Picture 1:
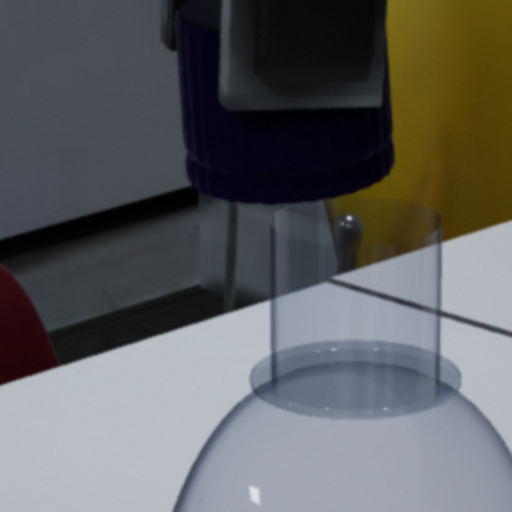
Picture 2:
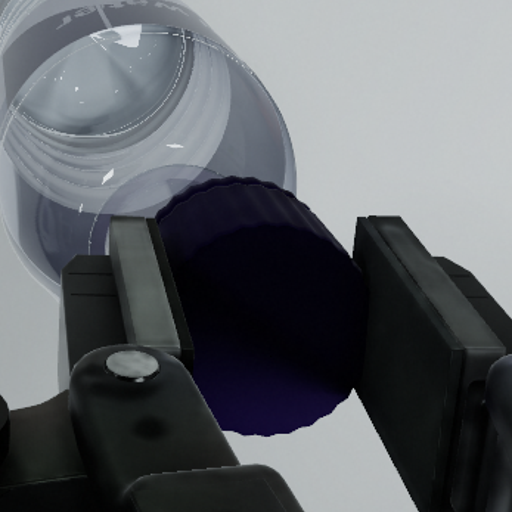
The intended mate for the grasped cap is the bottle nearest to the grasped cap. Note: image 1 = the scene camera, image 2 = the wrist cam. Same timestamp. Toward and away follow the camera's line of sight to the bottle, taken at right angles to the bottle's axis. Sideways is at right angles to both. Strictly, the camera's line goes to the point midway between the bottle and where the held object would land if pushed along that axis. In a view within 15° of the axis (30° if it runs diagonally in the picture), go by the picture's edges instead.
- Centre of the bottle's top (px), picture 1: (355, 373)
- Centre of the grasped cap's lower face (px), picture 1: (290, 172)
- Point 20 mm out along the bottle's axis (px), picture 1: (355, 243)
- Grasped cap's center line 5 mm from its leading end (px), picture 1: (288, 139)
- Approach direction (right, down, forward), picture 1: [0.02, 0.94, 0.34]
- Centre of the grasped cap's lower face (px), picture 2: (231, 270)
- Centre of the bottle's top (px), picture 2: (176, 250)
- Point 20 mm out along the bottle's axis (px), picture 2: (197, 297)
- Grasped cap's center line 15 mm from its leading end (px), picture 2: (251, 306)
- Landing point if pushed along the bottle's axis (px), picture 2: (195, 202)
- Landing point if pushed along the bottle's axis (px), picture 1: (291, 372)

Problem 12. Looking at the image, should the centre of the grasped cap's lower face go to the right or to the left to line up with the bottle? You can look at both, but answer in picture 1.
Right

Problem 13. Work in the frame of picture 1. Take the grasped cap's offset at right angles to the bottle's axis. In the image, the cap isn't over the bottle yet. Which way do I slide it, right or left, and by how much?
Right, 9 mm

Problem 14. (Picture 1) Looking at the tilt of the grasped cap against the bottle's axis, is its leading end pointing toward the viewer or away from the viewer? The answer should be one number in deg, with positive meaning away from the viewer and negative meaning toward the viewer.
3

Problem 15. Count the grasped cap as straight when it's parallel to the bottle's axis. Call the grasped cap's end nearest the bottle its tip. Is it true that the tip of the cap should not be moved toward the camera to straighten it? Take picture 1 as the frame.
No
